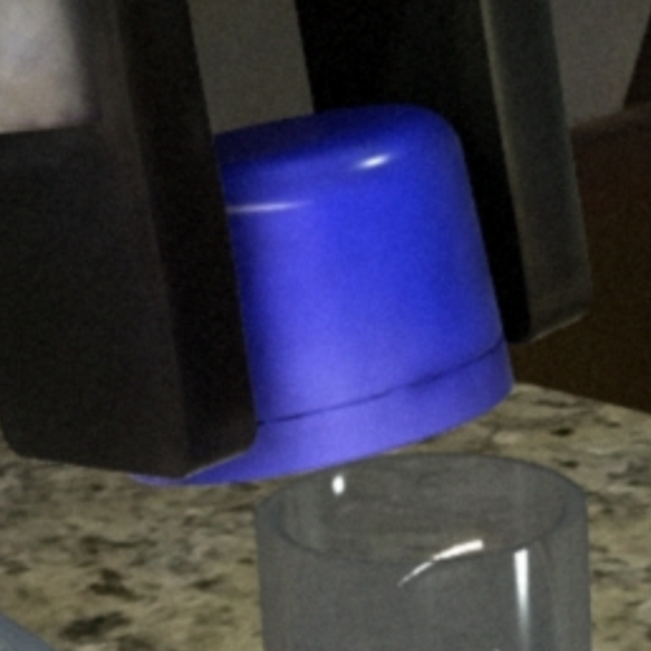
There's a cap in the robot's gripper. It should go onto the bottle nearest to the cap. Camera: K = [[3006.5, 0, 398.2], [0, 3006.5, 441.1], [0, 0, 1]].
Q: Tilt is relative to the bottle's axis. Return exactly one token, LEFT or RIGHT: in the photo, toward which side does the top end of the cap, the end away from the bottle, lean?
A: LEFT

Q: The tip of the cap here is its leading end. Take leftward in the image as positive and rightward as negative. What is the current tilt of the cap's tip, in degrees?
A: -8.9°

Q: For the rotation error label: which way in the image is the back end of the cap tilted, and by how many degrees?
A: Left, 8.9°

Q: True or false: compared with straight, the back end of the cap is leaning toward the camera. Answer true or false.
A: false

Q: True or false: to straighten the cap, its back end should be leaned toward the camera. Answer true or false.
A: true

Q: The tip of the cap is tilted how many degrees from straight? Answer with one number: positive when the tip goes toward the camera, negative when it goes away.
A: +6.7°

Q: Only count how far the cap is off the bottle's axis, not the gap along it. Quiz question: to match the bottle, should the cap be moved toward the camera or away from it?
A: Toward it

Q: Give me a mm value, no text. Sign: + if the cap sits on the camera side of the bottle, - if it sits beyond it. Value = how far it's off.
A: -4

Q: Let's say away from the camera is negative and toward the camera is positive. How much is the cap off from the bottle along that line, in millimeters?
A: -4 mm

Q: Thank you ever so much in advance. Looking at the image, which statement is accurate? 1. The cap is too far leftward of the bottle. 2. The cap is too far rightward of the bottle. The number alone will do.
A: 1

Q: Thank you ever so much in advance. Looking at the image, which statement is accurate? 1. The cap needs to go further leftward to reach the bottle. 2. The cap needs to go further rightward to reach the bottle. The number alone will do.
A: 2

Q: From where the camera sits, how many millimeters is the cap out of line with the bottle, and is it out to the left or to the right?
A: 7 mm, to the left
